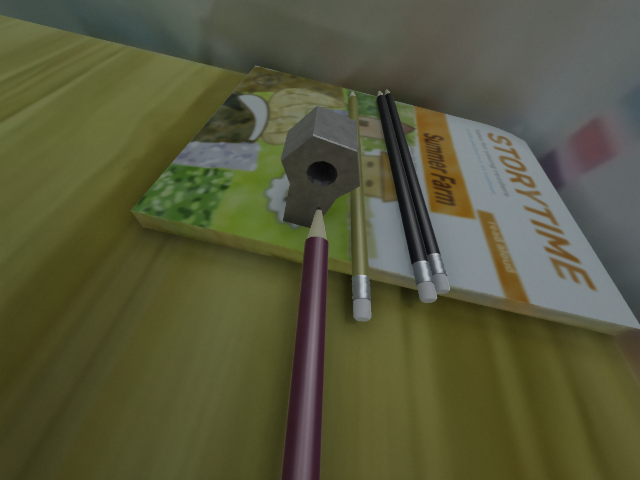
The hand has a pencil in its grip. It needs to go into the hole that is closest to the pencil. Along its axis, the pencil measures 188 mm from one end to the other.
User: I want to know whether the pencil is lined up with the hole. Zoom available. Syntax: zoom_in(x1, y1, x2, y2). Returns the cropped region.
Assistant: zoom_in(240, 130, 410, 300)
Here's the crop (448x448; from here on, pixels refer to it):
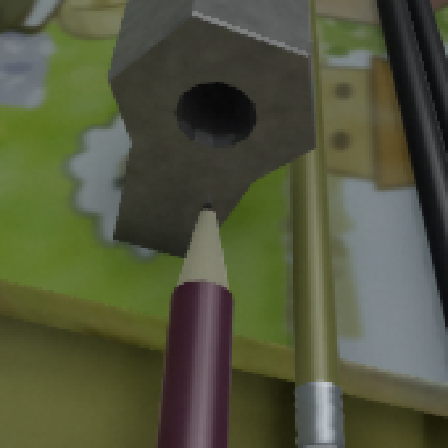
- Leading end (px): (209, 191)
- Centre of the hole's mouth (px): (215, 116)
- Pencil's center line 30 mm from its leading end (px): (195, 400)
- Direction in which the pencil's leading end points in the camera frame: [0.05, -0.83, 0.56]
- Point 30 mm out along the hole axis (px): (198, 294)
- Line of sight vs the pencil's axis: 47.3 deg
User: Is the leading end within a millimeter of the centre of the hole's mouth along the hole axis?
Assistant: No
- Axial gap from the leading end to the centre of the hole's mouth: 10.8 mm
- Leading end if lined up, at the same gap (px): (210, 171)
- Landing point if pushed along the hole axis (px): (214, 137)
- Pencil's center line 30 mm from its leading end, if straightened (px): (189, 397)
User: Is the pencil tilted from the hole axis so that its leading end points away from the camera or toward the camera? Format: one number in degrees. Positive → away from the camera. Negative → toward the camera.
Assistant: -0.9
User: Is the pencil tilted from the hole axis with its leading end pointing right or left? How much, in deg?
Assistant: Left, 1.2 deg
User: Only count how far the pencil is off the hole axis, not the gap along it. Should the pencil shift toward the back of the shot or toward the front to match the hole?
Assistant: Toward the front
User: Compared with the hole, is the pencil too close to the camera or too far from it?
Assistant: Too far
